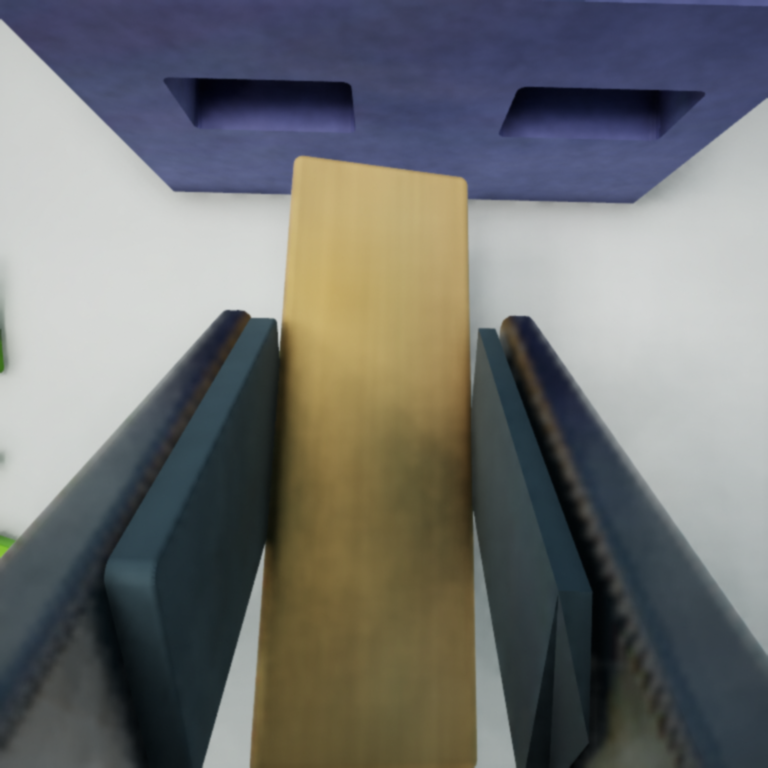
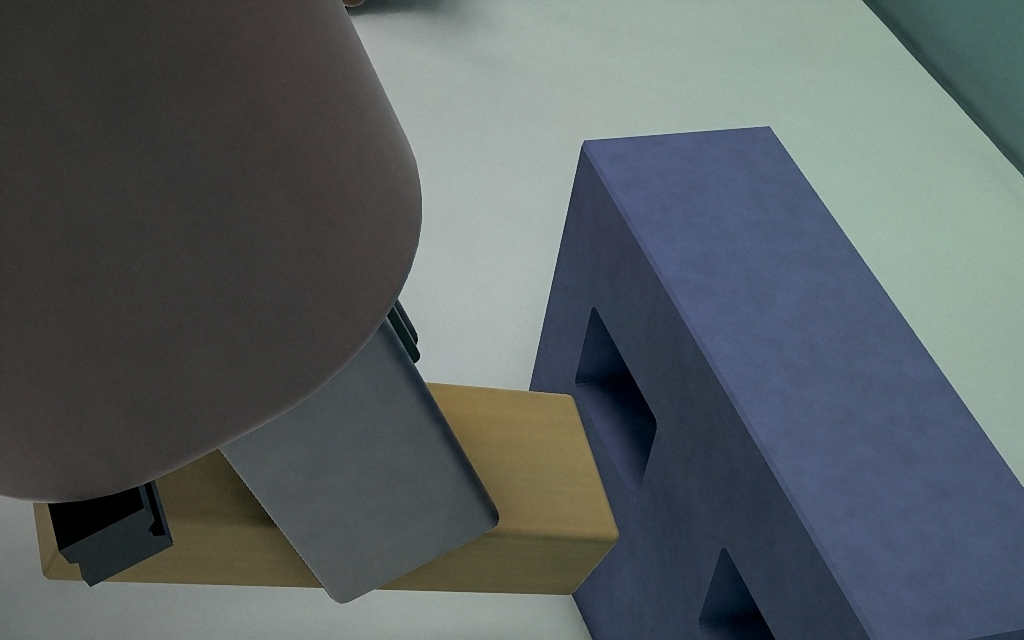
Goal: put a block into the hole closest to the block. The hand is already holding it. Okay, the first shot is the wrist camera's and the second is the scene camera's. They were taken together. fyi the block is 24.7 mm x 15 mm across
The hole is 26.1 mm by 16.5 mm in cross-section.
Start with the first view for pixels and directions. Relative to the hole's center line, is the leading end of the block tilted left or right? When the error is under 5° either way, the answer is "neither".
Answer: neither
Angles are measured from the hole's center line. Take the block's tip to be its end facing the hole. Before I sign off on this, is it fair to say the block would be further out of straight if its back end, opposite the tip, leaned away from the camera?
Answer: No
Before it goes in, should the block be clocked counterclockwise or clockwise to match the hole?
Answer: counterclockwise
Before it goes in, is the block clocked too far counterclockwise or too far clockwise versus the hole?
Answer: clockwise
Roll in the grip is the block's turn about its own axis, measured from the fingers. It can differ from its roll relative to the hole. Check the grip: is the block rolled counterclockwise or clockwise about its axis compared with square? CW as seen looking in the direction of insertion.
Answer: Clockwise
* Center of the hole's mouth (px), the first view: x=266, y=107
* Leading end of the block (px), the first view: x=374, y=193
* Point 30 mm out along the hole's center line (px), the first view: x=260, y=306
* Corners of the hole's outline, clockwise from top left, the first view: x=160, y=77, x=350, y=82, x=356, y=133, x=196, y=128
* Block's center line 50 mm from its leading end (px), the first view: x=364, y=535
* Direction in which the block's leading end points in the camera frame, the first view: [0.02, -0.96, 0.28]
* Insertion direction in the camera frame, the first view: [0.03, -1.00, 0.03]
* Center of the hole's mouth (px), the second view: x=614, y=402
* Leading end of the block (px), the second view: x=574, y=494
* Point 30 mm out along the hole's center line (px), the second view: x=420, y=427
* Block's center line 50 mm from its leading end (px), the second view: x=240, y=474
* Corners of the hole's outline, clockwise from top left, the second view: x=592, y=303, x=658, y=423, x=635, y=505, x=573, y=384
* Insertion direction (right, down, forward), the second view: [0.93, -0.10, 0.34]
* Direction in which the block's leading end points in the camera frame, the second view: [0.86, 0.09, 0.50]
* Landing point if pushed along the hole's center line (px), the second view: x=655, y=482
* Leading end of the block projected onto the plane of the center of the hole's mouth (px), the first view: x=377, y=110
